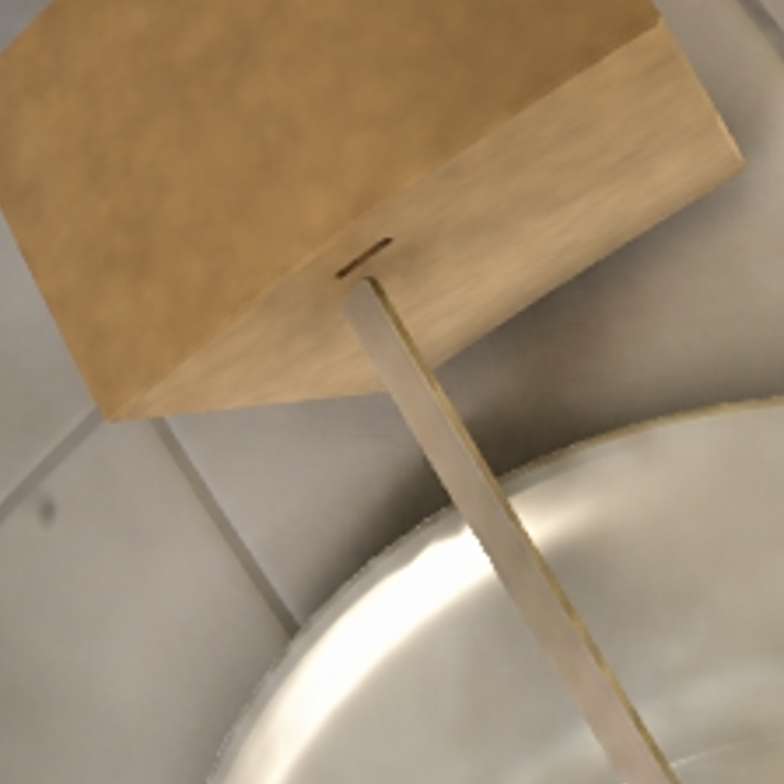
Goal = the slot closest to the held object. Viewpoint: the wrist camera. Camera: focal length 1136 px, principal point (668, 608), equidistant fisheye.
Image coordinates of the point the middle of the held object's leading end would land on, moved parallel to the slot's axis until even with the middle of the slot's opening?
(352, 282)
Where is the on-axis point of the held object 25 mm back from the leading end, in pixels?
(486, 514)
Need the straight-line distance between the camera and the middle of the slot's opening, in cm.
10.5 cm
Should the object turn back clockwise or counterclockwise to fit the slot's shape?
clockwise
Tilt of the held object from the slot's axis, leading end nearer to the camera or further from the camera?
Further
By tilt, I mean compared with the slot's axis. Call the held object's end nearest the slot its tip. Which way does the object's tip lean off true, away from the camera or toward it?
Away
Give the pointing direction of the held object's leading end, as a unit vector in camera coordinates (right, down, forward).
[-0.52, -0.86, 0.01]
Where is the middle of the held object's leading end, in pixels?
(356, 290)
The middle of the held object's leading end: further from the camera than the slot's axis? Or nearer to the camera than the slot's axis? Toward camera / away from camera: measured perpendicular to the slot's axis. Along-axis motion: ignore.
Further
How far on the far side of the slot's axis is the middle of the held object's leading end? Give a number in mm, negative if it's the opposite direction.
5
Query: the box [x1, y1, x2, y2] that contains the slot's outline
[329, 237, 395, 279]
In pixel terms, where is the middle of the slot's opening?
(362, 258)
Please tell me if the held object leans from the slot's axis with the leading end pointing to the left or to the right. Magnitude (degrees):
0°
